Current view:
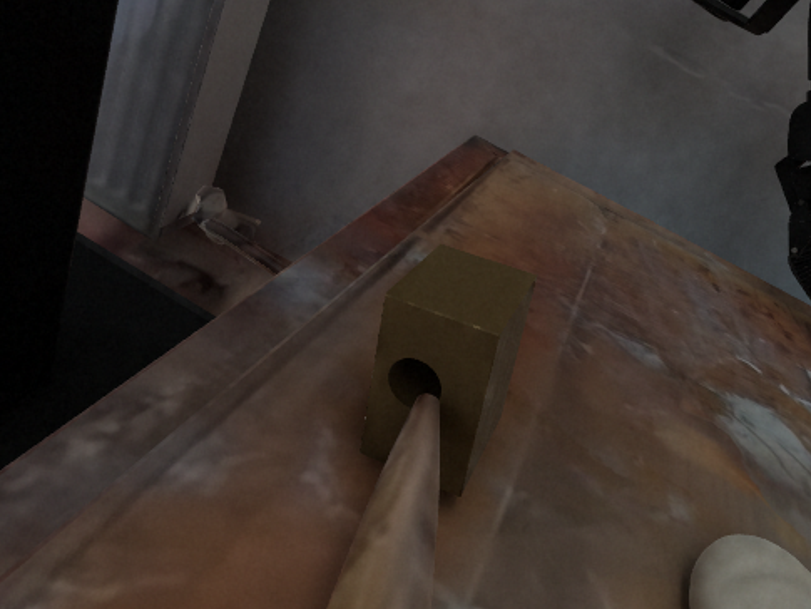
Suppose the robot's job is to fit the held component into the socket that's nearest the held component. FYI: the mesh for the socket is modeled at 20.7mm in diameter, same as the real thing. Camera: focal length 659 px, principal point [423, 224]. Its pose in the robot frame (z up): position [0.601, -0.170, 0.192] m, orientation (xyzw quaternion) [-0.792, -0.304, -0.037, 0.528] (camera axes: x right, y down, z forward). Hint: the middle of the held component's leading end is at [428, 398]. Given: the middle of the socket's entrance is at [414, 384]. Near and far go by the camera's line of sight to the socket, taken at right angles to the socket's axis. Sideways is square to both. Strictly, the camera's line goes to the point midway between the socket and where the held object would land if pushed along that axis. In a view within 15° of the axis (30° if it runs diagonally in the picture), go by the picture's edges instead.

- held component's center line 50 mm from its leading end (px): [400, 522]
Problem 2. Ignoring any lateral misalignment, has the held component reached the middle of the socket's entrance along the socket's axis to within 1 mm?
yes
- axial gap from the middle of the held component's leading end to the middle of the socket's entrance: 0.4 mm
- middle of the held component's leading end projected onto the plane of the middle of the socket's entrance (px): [429, 397]
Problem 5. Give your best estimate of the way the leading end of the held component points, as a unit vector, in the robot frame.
[-0.34, 0.94, 0.10]
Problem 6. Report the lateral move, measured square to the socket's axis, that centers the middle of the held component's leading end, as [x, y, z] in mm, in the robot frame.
[-7.0, -0.5, 1.5]
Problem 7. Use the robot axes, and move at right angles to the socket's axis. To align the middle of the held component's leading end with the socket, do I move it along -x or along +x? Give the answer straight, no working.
-x
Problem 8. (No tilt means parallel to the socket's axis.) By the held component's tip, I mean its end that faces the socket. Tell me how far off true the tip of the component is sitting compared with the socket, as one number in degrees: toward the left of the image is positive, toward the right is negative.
16°
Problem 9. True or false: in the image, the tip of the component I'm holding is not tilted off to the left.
False
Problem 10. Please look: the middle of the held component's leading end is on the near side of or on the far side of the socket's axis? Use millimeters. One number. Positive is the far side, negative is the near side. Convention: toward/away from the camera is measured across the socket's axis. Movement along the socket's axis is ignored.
0.7
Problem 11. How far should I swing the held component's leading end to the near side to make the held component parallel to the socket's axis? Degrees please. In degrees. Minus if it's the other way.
-4
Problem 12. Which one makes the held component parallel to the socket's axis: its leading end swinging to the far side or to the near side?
far side
